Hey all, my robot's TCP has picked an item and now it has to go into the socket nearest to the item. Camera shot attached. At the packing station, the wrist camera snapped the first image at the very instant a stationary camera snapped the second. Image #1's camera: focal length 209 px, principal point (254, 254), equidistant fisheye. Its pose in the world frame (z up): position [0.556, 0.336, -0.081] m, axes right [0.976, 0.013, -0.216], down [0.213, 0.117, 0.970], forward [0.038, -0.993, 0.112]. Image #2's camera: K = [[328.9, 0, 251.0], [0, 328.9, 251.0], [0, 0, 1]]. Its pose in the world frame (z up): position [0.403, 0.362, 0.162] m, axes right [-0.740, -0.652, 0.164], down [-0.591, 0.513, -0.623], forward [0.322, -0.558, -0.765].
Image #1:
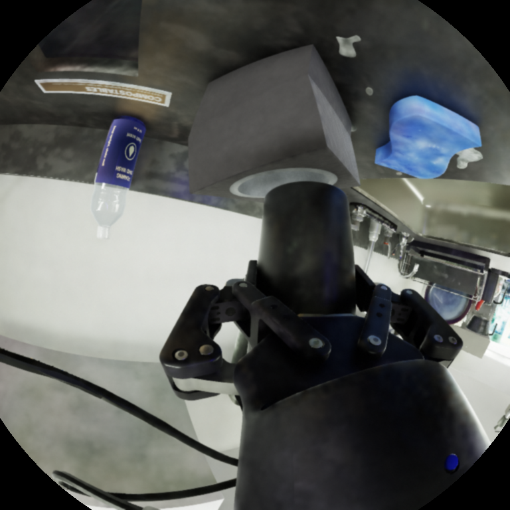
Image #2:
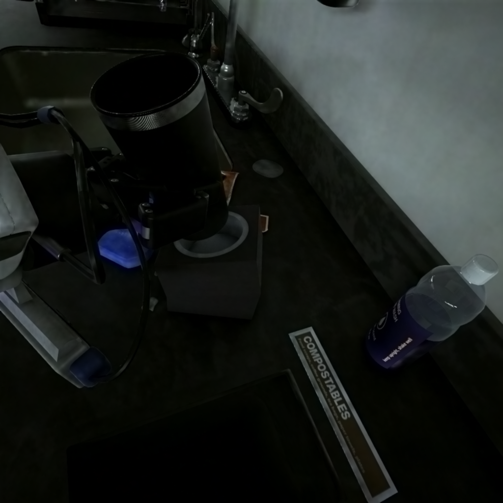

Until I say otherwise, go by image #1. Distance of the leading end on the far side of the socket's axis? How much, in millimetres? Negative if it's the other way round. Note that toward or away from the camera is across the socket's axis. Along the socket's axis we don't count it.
6
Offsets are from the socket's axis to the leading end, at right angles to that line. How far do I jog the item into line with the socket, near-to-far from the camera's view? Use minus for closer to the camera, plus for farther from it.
-6 mm
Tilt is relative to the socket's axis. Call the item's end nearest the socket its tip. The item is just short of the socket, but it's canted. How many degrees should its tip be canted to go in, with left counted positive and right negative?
+6°
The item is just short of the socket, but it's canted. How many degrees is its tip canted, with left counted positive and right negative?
-6°
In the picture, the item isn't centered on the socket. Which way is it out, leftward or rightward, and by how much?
Rightward, 17 mm
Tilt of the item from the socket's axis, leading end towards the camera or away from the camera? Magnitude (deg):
away, 14°
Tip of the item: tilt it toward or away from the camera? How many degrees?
Toward, 14°
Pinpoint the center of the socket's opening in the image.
(283, 186)
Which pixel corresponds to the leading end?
(306, 199)
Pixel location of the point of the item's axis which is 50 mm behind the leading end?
(306, 259)
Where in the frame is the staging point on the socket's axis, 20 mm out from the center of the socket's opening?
(286, 210)
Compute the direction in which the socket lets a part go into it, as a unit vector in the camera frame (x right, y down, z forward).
[-0.10, -0.99, -0.07]
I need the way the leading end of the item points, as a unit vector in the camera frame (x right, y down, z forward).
[0.05, -0.99, 0.14]
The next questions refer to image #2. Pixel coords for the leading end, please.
(199, 217)
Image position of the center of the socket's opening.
(210, 232)
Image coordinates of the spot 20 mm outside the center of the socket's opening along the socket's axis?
(207, 217)
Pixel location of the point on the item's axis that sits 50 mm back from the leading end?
(187, 187)
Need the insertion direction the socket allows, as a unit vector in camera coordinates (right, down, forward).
[0.11, 0.75, 0.66]
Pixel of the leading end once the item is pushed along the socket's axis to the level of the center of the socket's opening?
(201, 226)
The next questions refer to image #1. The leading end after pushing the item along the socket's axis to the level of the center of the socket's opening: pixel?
(304, 185)
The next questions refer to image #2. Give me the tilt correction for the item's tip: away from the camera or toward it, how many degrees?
Toward the camera, 14°
